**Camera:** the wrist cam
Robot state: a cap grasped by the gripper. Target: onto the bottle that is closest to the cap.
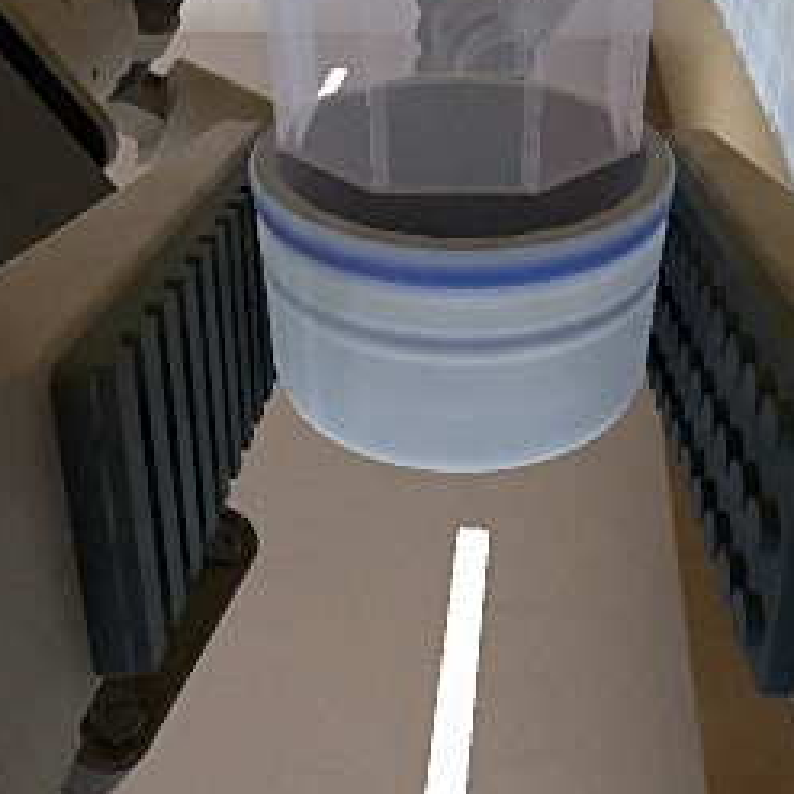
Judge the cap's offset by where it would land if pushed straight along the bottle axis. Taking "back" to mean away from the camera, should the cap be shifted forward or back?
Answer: forward
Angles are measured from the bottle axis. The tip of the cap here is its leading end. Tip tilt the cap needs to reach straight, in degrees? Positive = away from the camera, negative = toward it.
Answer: +2.4°
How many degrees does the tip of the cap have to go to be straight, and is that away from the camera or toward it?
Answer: 2.4°, away from the camera
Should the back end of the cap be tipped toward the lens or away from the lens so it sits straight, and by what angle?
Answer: Toward the lens, 2.4°
